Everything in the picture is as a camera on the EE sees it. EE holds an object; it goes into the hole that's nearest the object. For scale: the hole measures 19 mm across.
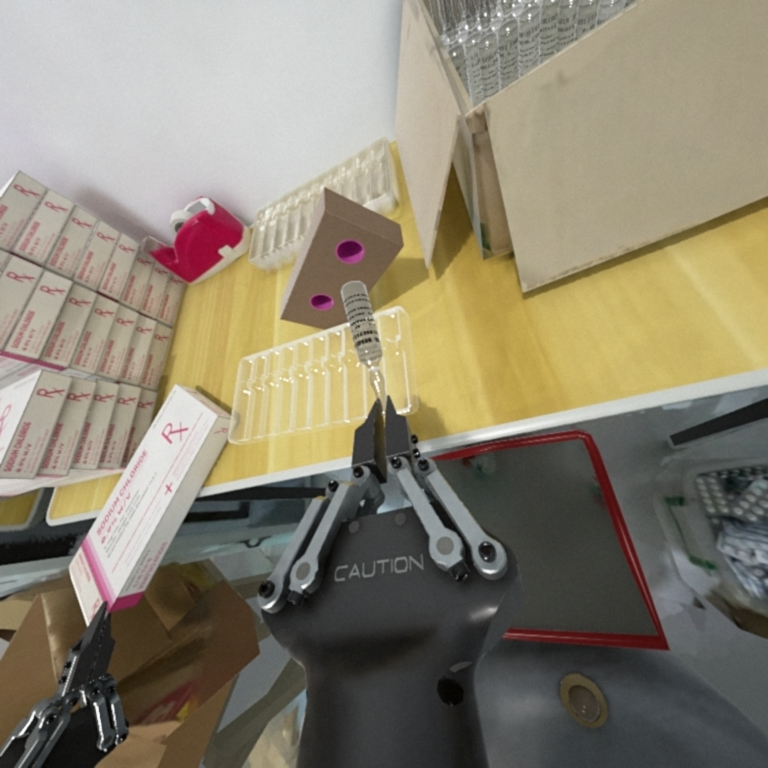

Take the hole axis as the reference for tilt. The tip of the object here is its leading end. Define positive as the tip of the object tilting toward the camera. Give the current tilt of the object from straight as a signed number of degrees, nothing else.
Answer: 13
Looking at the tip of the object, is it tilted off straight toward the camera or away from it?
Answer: Toward
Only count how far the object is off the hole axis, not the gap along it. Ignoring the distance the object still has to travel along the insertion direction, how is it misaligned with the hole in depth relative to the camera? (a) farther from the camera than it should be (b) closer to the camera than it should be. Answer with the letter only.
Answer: a
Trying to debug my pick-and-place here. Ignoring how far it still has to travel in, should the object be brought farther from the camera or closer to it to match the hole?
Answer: Closer
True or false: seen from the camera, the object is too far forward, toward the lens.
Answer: False
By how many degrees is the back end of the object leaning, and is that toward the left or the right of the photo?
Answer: 10°, toward the right.
